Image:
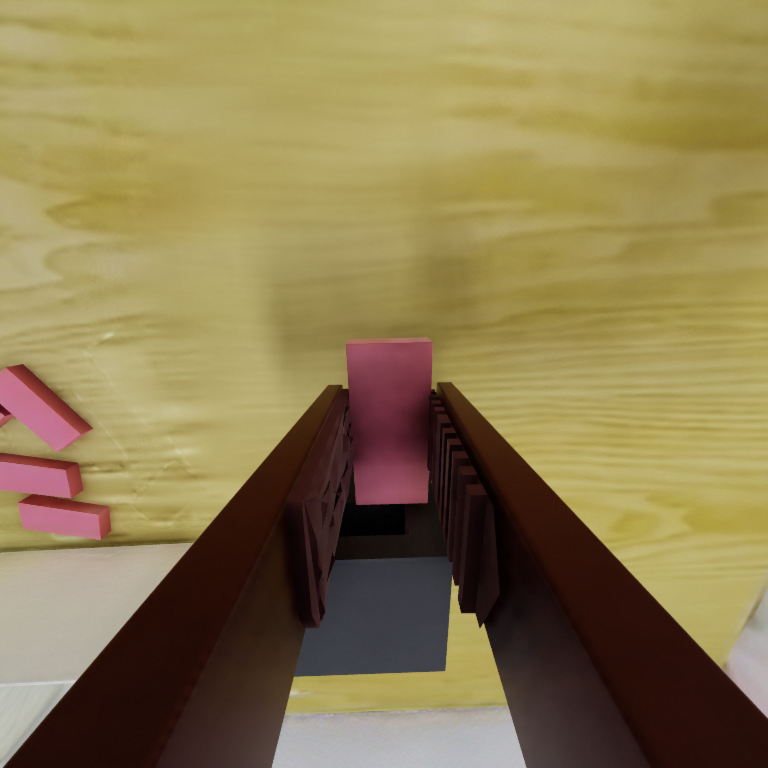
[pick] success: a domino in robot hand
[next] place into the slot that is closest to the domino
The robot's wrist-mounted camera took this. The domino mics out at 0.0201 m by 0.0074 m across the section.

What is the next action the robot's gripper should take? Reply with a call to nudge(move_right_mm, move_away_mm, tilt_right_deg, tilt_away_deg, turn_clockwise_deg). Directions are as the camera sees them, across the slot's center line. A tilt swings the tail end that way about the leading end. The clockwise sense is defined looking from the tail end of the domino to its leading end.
nudge(-8.5, -5.8, 0, 0, 0)
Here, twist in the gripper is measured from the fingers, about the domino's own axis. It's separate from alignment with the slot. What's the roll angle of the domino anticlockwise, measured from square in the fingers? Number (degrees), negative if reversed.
1
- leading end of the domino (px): (391, 495)
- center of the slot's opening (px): (361, 518)
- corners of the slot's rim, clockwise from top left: (320, 503), (405, 501), (409, 534), (311, 537)
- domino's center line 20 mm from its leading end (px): (390, 434)
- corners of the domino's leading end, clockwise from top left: (357, 488), (424, 486), (428, 503), (355, 505)
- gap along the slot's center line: 2.0 mm
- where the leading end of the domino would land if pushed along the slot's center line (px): (391, 501)
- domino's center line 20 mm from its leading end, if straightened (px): (390, 433)
